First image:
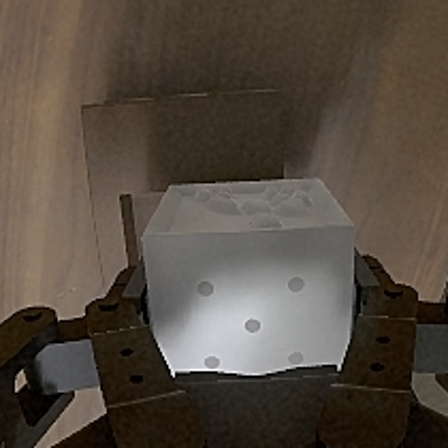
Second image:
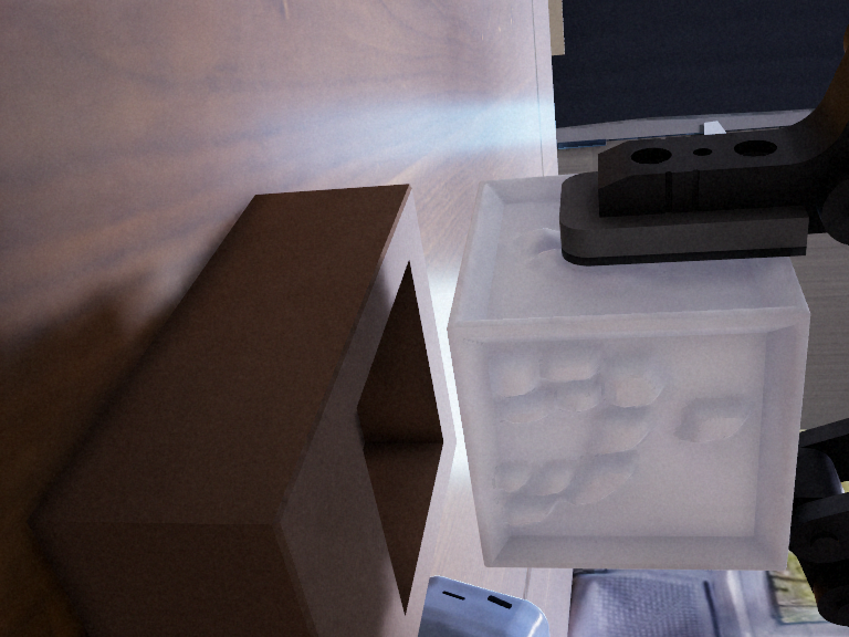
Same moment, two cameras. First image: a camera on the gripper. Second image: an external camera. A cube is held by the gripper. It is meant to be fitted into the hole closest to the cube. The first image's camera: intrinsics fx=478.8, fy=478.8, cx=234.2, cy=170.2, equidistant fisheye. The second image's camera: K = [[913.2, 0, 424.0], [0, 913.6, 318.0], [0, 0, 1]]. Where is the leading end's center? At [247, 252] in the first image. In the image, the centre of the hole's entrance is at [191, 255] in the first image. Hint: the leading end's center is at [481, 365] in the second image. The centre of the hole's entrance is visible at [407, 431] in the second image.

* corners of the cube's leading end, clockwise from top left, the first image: [168, 184], [320, 177], [319, 311], [181, 318]
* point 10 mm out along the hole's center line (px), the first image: [189, 264]
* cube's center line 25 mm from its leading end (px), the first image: [249, 281]
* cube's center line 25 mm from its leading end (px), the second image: [614, 361]
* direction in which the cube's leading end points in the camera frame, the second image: [-0.98, 0.04, 0.20]
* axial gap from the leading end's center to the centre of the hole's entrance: 20 mm
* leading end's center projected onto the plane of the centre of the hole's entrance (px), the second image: [381, 368]
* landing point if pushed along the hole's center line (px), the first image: [246, 235]
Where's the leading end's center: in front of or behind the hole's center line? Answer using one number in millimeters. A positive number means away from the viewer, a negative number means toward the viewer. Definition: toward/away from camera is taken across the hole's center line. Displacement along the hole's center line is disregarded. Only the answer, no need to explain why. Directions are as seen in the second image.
-20
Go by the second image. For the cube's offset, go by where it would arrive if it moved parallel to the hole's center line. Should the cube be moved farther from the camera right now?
Yes
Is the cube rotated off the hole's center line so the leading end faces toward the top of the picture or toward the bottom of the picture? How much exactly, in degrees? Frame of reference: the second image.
down, 1 degree
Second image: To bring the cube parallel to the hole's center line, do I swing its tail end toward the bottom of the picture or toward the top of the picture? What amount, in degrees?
down, 1 degree
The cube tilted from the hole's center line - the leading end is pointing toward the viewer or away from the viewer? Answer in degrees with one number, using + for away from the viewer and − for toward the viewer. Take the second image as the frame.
-1
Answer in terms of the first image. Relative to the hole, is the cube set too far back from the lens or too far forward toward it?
Too far forward toward the lens, 11 mm.
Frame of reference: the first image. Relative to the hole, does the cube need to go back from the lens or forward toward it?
Back from the lens, 11 mm.
